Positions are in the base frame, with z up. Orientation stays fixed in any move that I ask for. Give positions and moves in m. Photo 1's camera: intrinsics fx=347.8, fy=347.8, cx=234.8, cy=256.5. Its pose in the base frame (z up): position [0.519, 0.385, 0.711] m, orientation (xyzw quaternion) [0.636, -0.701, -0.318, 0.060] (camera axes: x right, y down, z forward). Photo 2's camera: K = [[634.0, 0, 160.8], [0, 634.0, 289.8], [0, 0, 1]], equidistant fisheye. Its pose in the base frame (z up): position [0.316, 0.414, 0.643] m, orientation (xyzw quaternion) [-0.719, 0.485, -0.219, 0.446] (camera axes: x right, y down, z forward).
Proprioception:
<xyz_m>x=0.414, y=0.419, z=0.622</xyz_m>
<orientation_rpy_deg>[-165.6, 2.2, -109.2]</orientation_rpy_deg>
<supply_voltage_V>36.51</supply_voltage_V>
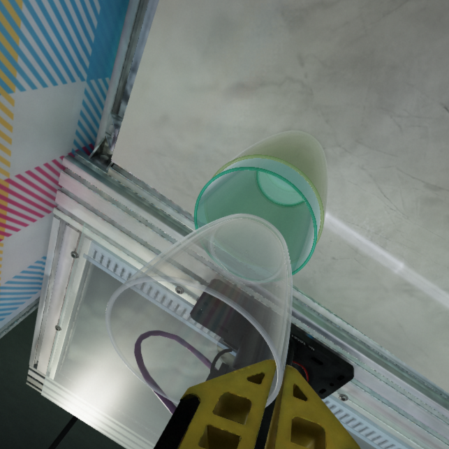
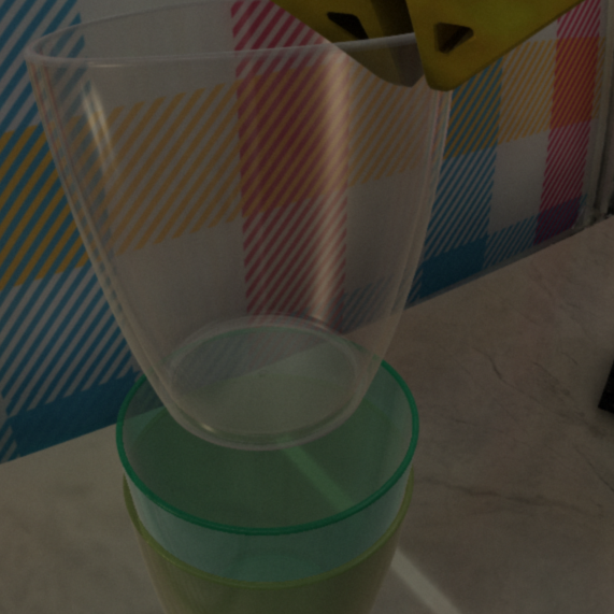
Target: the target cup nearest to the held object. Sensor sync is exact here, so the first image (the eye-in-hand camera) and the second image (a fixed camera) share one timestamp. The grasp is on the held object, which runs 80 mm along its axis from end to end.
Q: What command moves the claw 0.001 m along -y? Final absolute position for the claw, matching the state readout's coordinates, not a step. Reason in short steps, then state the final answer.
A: Now at x=0.414, y=0.419, z=0.622
Move by x=0.000, y=-0.001, z=0.000
x: 0.414 + 0.000 = 0.414
y: 0.419 - 0.001 = 0.418
z: 0.622 + 0.000 = 0.622
Answer: x=0.414, y=0.418, z=0.622
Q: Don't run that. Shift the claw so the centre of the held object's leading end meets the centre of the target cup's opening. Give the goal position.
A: x=0.419, y=0.420, z=0.606
